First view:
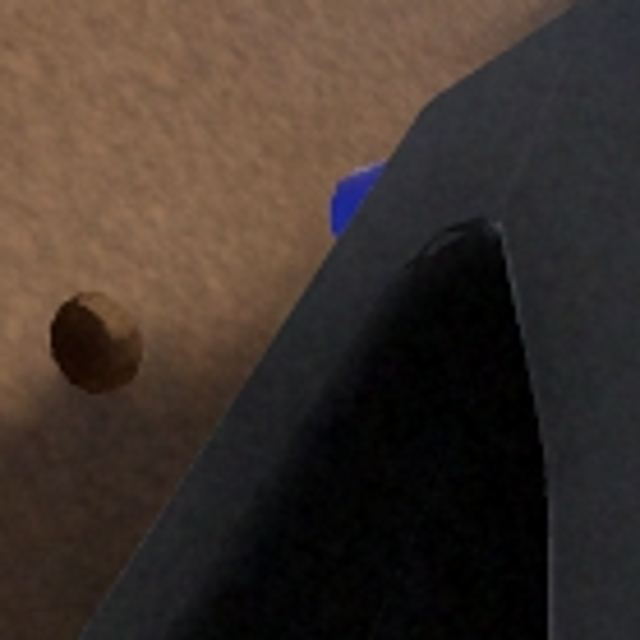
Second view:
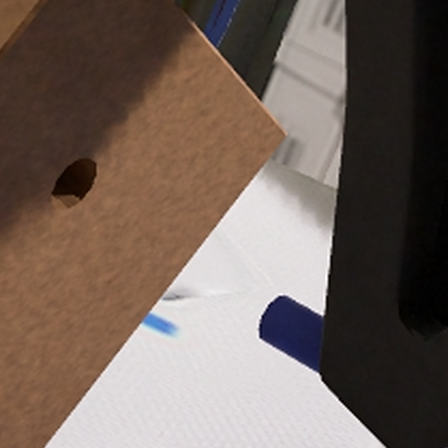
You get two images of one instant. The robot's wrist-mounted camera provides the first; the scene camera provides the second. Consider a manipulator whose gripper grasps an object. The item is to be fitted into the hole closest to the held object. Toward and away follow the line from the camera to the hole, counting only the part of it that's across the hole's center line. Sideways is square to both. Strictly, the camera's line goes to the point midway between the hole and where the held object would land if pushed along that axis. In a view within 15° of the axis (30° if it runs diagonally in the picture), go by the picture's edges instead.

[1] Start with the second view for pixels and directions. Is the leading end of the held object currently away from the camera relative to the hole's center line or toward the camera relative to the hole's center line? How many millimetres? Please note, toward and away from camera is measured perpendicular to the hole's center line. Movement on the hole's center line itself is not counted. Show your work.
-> The second view: leading end at [274, 318], hole at [74, 184]
The first view: leading end at [370, 219], hole at [97, 343]
Let g be the gap along the axis, d the offset away from the second view's camera, and s the offset downward in the second view
s ≈ -2.0 mm
In the second view it looks 28.2 mm out along the axis: 0.85 g + 0.53 d = 28.2
In the first view it looks 0.2 mm across the axis (down is positive): -0.99 d - 0.16 s = 0.2
Solving: g = 33.1 mm, d = 0.1 mm
=> away, 0.1 mm
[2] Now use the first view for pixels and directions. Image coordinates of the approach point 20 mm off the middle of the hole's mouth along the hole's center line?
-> [256, 268]
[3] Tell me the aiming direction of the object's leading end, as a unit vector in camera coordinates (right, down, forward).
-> [-0.66, 0.19, 0.72]
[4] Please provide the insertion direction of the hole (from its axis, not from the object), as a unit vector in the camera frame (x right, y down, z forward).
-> [-0.69, 0.30, 0.65]
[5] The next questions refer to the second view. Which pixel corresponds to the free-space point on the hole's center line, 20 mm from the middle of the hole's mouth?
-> [183, 269]
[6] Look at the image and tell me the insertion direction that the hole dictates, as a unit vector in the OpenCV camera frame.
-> [-0.64, -0.45, 0.62]
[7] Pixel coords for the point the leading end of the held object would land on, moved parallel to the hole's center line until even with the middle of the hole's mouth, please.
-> [84, 171]
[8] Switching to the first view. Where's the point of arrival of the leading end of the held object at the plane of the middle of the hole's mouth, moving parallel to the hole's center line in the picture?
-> [77, 355]
